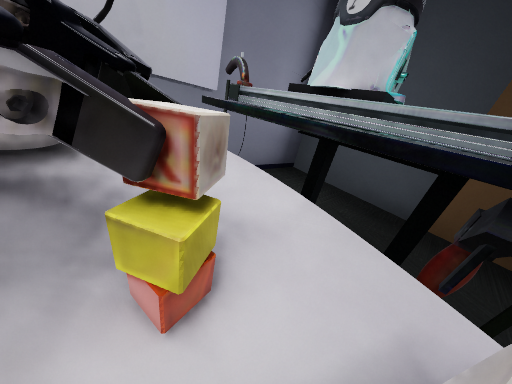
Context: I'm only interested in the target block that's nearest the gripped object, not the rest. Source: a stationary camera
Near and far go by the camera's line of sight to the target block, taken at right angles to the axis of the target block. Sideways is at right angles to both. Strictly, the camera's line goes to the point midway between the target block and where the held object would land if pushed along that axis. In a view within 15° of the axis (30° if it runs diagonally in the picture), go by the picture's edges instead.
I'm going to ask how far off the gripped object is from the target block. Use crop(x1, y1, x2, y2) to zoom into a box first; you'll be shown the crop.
crop(20, 80, 260, 320)
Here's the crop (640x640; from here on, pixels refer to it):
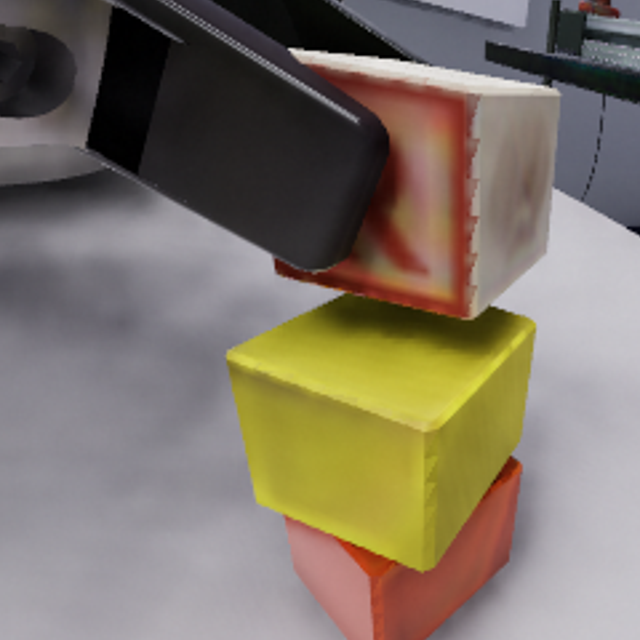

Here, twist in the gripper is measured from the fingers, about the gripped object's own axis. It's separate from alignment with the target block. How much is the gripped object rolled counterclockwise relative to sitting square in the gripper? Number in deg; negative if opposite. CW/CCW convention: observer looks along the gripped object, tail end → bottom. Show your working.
Across its bottom, its midline runs from (346, 246) to (518, 283)
Square in the fingers, that would run from (339, 249) to (522, 279)
So it's rolled about 7° clockwise
So: -7

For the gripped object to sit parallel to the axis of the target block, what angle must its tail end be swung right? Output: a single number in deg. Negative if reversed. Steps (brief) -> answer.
Bottom at (431, 264)
20 mm back along its center line: (427, 136)
If it were straight, that would be at (433, 137)
The difference has a component of 5.4 px left
At about 7.64 px/mm, that's 5.4 / 7.64 = 0.7 mm
Its tail end leans asin(0.7 / 20) = 2° that way, so its bottom points right
So: 2

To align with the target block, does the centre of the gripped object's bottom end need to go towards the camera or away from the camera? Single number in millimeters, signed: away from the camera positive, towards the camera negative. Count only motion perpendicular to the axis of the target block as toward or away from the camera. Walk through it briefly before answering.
Bottom at (431, 264), target block at (405, 331)
Gap along the axis ≈ 6.6 mm
Pushed straight on, it lands at (430, 300)
Its miss has a component of 31.3 px away from the camera
Scale that way ≈ 3.22 px/mm
Offset = 31.3 / 3.22 = 9.7 mm
So: -9.7

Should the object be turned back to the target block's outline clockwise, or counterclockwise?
clockwise

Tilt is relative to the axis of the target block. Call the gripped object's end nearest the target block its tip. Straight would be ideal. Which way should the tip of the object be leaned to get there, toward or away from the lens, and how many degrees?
Away from the lens, 2°

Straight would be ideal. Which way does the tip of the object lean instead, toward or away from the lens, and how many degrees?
Toward the lens, 2°

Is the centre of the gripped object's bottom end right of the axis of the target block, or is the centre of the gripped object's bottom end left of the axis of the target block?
Right

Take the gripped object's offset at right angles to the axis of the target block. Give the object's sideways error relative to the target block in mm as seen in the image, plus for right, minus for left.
+3.7 mm
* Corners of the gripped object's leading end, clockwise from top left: (269, 277), (401, 223), (548, 255), (475, 325)
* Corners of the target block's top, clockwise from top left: (214, 350), (386, 269), (542, 318), (433, 430)
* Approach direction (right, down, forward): [-0.20, 0.88, 0.44]
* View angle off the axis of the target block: 58°
